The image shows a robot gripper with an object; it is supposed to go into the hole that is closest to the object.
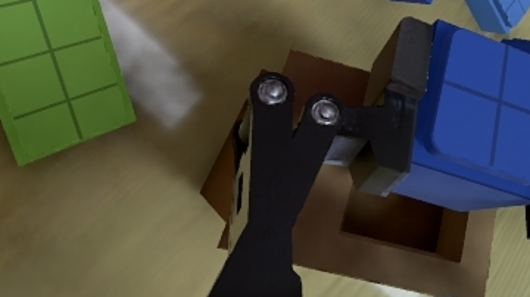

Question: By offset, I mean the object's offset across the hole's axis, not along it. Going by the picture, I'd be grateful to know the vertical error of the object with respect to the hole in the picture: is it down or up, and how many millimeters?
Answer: Up, 11.5 mm
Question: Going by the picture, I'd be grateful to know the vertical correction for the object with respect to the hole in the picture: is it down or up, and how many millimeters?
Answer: Down, 11.5 mm
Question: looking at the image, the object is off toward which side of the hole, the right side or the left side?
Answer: the right side
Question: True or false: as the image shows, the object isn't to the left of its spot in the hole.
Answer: True
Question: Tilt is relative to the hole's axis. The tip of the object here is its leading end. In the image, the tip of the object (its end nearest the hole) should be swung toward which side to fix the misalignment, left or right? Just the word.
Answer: right
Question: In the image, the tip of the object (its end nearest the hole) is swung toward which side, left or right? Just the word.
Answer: left
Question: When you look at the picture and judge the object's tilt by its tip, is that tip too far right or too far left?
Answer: The tip is too far left.
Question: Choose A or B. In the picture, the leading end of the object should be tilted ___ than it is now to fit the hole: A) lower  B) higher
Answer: B
